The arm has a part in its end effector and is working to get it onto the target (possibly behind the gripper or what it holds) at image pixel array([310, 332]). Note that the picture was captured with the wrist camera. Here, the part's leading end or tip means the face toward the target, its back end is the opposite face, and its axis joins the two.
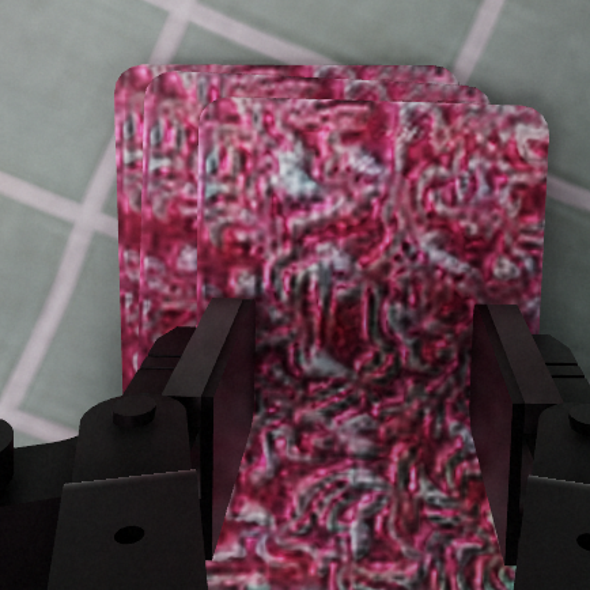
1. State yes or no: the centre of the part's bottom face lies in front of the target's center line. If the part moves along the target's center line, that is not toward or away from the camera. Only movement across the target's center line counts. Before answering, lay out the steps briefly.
Leading end at (304, 354), target at (310, 332)
Gap along the axis ≈ 1.6 mm
Pushed straight on, it lands at (305, 350)
Its miss has a component of 18.8 px away from the viewer
Scale that way ≈ 5.68 px/mm
Offset = 18.8 / 5.68 = 3.3 mm
So: No
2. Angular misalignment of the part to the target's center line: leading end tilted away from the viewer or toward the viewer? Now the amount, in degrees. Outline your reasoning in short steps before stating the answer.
If it were straight, the part would be seen about 24° from end-on
It's seen about 24° from end-on
Its back end leans 24 - 24 = 0°
So: 0°
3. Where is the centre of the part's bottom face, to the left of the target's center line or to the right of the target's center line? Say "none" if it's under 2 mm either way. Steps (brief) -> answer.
Leading end at (304, 354), target at (310, 332)
Gap along the axis ≈ 1.6 mm
Pushed straight on, it lands at (305, 350)
Its miss has a component of 3.5 px to the left
Scale that way ≈ 5.94 px/mm
Offset = 3.5 / 5.94 = 0.6 mm
So: none
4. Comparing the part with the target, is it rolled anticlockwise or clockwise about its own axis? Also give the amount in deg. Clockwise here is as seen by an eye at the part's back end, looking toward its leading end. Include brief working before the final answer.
Across its leading end, its midline runs from (196, 353) to (411, 355)
Matched to the target, that would run from (196, 350) to (411, 358)
So it's rolled about 2° anticlockwise
So: Anticlockwise, 2°
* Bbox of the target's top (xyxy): [130, 67, 498, 575]
